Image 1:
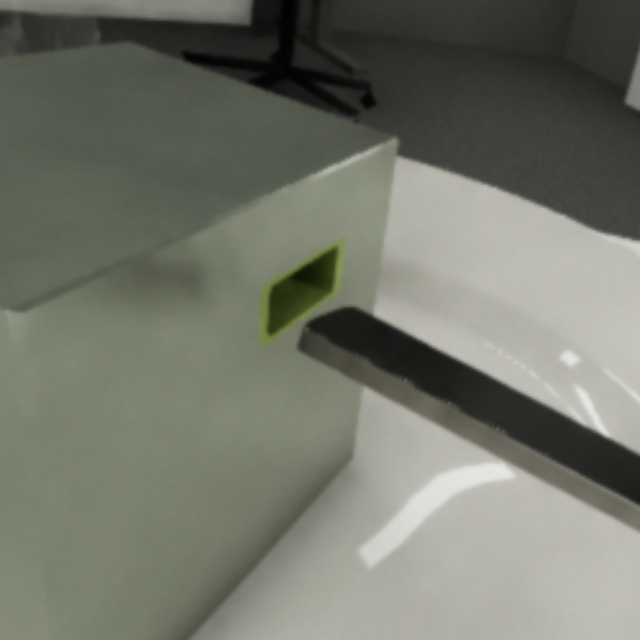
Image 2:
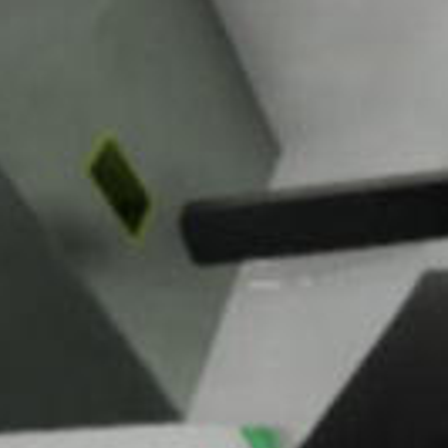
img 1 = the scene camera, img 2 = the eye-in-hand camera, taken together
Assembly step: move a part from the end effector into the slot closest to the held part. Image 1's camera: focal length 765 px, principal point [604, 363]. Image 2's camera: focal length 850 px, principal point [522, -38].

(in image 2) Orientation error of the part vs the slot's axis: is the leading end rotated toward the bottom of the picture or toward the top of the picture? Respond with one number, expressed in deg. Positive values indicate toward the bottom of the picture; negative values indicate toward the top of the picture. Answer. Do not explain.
1
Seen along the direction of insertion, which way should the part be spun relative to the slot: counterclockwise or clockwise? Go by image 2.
It should be spun counterclockwise.
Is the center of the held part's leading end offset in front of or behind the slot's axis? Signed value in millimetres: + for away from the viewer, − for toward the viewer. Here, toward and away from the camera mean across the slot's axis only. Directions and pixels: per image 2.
5
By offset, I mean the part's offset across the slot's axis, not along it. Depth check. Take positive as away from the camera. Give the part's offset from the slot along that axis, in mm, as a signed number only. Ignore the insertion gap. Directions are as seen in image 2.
+5
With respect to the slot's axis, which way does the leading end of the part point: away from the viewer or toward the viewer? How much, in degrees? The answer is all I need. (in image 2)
7 degrees toward
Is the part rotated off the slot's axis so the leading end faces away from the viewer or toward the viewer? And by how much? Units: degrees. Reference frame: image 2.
7 degrees toward
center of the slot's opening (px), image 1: [304, 289]
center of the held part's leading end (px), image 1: [322, 324]
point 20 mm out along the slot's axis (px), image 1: [447, 342]
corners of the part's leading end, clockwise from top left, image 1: [297, 324], [351, 303], [344, 324], [290, 348]
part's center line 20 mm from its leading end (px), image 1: [472, 403]
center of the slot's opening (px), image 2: [122, 187]
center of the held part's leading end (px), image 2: [187, 235]
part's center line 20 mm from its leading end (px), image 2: [311, 219]
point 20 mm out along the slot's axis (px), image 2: [242, 175]
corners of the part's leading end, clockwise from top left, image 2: [180, 200], [199, 255], [193, 269], [174, 213]
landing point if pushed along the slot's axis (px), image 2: [141, 239]
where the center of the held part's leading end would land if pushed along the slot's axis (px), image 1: [260, 301]
